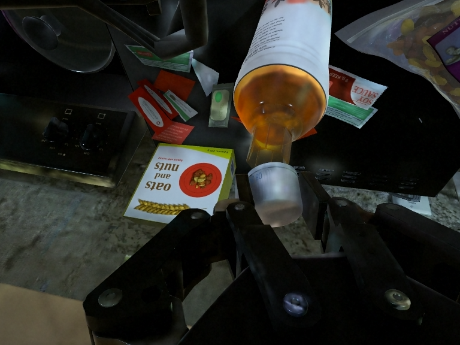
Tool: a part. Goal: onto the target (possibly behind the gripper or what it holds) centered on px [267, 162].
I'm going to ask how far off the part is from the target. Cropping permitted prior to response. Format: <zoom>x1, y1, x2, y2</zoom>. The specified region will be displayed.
<zoom>200, 150, 300, 250</zoom>
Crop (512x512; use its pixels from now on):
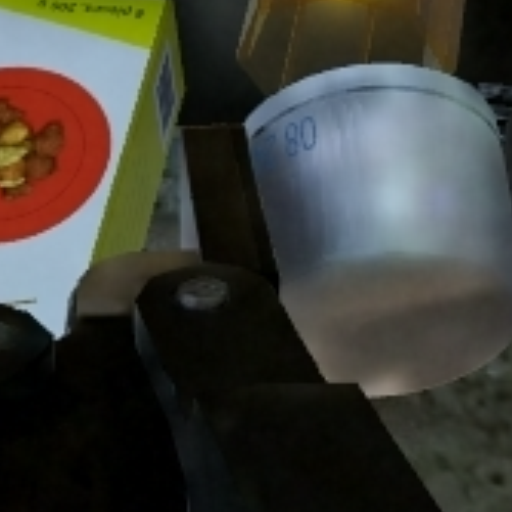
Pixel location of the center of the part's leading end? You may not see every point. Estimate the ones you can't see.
(364, 151)
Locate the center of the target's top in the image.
(343, 64)
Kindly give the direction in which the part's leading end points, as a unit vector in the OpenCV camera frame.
[-0.02, -0.77, 0.64]
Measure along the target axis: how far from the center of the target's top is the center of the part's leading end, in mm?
7.9 mm
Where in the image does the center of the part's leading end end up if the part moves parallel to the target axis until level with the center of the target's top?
(371, 98)
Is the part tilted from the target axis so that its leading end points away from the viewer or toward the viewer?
away
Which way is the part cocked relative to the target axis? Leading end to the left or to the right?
left
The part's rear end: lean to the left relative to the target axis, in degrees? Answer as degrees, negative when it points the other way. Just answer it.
-12
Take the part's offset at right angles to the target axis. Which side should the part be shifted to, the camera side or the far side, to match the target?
The camera side, 5.4 mm.
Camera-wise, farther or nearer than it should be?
Farther
